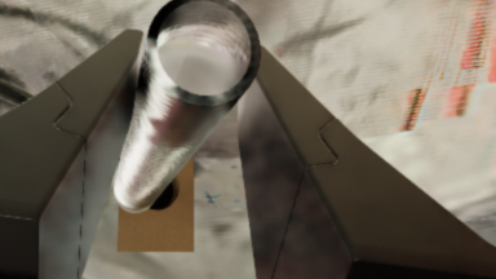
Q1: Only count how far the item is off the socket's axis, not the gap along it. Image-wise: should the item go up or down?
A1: Up
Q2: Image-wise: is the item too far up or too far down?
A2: Too far down
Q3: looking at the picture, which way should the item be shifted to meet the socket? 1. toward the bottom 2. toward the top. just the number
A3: 2
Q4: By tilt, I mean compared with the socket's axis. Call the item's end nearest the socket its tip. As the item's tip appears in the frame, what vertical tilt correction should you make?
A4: Tip tilted up
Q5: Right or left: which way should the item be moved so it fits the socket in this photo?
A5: right
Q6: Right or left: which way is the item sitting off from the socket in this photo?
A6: left
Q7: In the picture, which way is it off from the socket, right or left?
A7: left
